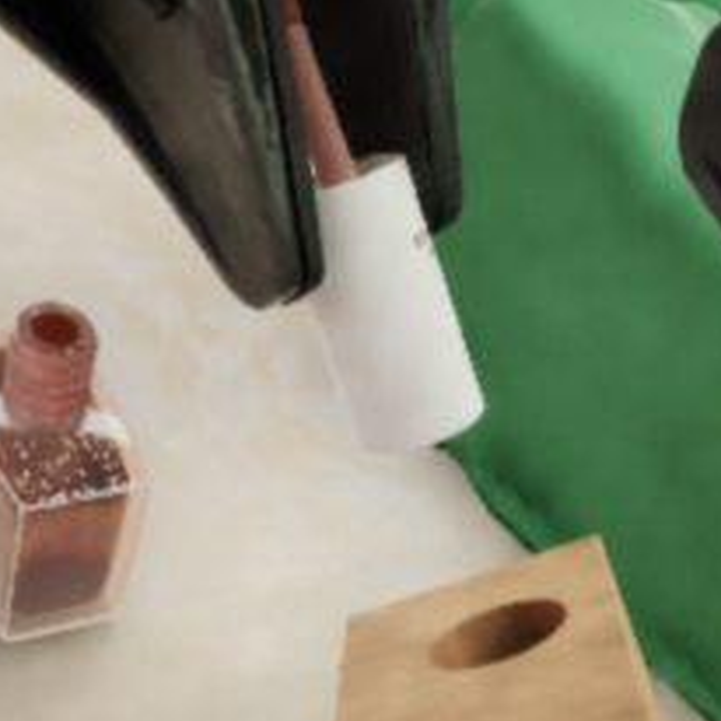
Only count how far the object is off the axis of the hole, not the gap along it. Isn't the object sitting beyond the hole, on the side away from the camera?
Yes

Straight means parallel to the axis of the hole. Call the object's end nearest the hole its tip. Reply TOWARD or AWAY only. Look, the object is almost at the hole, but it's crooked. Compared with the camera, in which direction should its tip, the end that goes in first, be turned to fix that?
TOWARD

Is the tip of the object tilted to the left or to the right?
The tip is tilted to the left.
